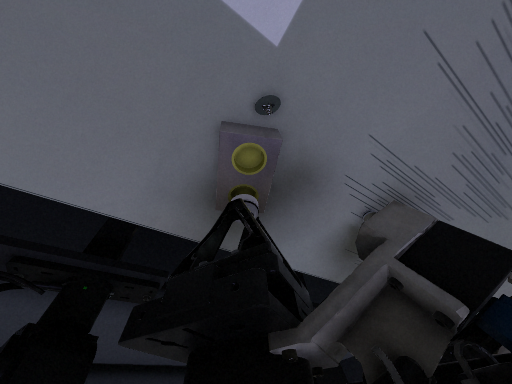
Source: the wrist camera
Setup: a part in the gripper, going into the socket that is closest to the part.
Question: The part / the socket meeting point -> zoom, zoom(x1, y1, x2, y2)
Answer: zoom(180, 130, 280, 230)
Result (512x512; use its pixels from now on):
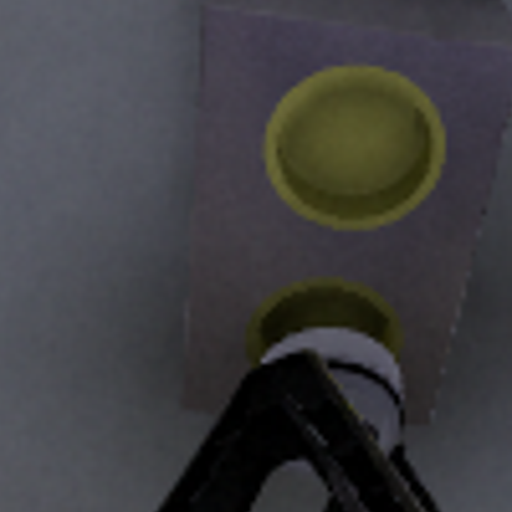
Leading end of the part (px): (328, 382)
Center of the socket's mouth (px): (324, 342)
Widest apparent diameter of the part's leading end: 145 px
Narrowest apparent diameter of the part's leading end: 108 px
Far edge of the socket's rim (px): (327, 393)
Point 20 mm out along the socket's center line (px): (328, 407)
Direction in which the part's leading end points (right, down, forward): [-0.06, -0.61, 0.79]
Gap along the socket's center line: 0.020 m
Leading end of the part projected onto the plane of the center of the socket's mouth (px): (324, 318)
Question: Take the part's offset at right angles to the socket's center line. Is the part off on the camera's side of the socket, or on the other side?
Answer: the camera's side
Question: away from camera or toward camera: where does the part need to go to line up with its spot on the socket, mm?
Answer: away from camera, 6 mm
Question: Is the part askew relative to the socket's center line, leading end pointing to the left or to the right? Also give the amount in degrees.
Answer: 1° right
